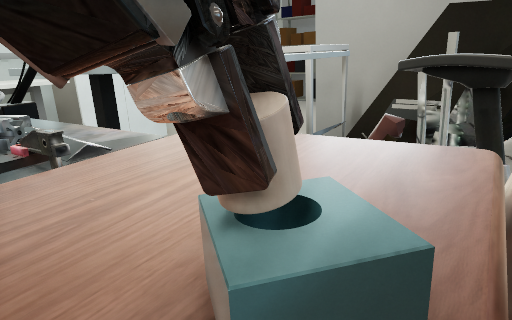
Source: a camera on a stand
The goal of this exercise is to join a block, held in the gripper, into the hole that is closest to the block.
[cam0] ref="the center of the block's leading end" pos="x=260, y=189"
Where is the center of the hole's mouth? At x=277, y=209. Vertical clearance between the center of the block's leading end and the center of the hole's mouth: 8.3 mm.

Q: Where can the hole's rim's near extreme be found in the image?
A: x=279, y=230
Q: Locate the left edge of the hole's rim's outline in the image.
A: x=233, y=211
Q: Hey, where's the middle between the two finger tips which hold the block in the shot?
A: x=261, y=158
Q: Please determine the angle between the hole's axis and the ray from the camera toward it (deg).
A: 66
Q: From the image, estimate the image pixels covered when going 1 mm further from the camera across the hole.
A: 1.2
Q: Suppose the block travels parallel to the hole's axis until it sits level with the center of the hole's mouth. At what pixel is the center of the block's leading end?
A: x=261, y=211
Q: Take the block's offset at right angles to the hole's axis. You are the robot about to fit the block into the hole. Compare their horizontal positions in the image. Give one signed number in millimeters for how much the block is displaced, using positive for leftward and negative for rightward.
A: +5.6 mm
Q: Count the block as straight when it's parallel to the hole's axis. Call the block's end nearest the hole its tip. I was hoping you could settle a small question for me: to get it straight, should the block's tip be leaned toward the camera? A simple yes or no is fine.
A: Yes
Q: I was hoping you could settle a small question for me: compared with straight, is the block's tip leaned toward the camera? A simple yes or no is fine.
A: No
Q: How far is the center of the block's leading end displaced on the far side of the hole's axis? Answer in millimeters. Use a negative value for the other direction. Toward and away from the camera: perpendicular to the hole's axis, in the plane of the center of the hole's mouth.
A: -1.3
